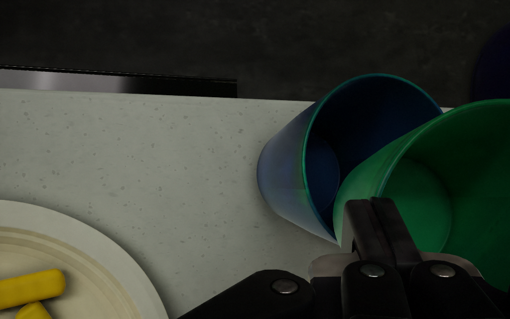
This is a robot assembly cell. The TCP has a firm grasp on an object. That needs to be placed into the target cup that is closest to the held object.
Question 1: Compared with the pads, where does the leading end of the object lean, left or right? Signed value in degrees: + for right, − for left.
-9

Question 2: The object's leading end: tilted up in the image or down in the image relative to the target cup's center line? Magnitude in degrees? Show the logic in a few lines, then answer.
Leading end at x=393, y=215
50 mm back along its center line: x=450, y=229
If it were straight, that would be at x=481, y=218
The difference has a component of 9.2 px down in the image
At about 3.06 px/mm, that's 9.2 / 3.06 = 3.0 mm
Its tail end leans asin(3.0 / 50) = 3° that way, so its leading end points up in the image
Answer: 3° up

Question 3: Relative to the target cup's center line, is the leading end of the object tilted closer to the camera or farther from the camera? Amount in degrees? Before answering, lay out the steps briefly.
Leading end at x=393, y=215
50 mm back along its center line: x=450, y=229
If it were straight, that would be at x=481, y=218
The difference has a component of 28.6 px closer to the camera
At about 2.42 px/mm, that's 28.6 / 2.42 = 11.8 mm
Its tail end leans asin(11.8 / 50) = 14° that way, so its leading end points farther from the camera
Answer: 14° farther

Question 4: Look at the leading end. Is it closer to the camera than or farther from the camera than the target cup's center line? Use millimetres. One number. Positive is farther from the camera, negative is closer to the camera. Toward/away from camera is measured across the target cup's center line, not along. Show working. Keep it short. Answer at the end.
Leading end at x=393, y=215, target cup at x=385, y=164
Gap along the axis ≈ 8.2 mm
Pushed straight in, it lands at x=381, y=215
Its miss has a component of 6.5 px closer to the camera
Scale that way ≈ 2.01 px/mm
Offset = 6.5 / 2.01 = 3.2 mm
Answer: -3.2

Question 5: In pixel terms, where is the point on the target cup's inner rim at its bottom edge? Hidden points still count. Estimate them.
x=390, y=255

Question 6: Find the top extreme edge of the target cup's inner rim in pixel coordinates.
x=381, y=76

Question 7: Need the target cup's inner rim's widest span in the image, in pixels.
179

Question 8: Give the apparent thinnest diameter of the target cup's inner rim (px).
150

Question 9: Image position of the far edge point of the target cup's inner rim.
x=457, y=163

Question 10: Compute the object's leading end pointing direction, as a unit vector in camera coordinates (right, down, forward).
[-0.15, 0.00, 0.99]
